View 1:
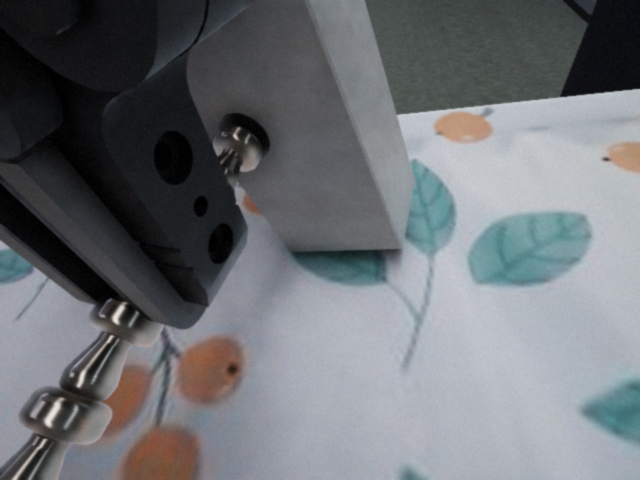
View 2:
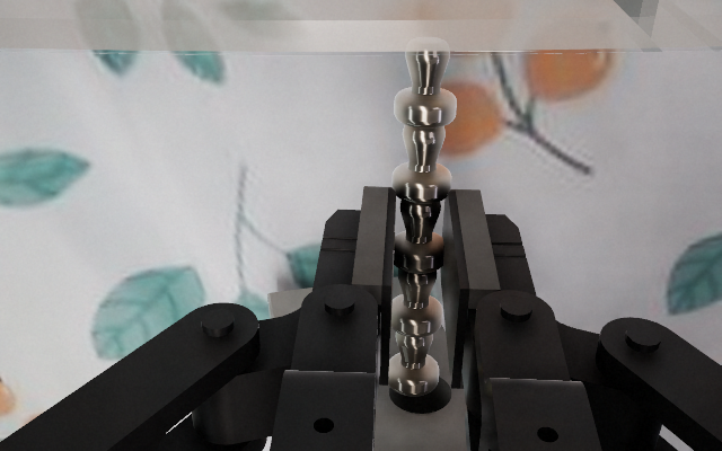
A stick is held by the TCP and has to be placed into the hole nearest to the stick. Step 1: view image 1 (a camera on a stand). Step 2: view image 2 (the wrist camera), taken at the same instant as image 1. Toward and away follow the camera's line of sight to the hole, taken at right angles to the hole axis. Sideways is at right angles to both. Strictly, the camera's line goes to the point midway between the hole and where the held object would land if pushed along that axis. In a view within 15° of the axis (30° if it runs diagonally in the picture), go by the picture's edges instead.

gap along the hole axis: 3.9 mm
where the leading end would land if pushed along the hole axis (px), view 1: x=248, y=132
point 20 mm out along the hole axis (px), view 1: x=209, y=188
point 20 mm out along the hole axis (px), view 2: x=421, y=322
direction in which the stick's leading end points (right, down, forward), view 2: [-0.01, 0.90, 0.44]
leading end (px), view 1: x=242, y=141
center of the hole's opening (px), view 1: x=244, y=137
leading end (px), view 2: x=412, y=383
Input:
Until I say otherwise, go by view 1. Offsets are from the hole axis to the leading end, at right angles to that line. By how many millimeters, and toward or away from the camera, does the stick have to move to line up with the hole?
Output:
2.5 mm away from the camera.
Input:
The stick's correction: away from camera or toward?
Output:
Away from the camera.
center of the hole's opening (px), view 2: x=420, y=392
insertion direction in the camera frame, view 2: [0.02, 0.88, 0.48]
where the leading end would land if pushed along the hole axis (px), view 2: x=411, y=396
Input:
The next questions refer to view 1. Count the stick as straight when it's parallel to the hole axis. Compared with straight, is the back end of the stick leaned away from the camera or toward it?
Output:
Away from the camera
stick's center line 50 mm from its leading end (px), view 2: x=421, y=181
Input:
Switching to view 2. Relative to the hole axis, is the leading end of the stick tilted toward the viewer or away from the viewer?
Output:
toward
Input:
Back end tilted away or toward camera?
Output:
away
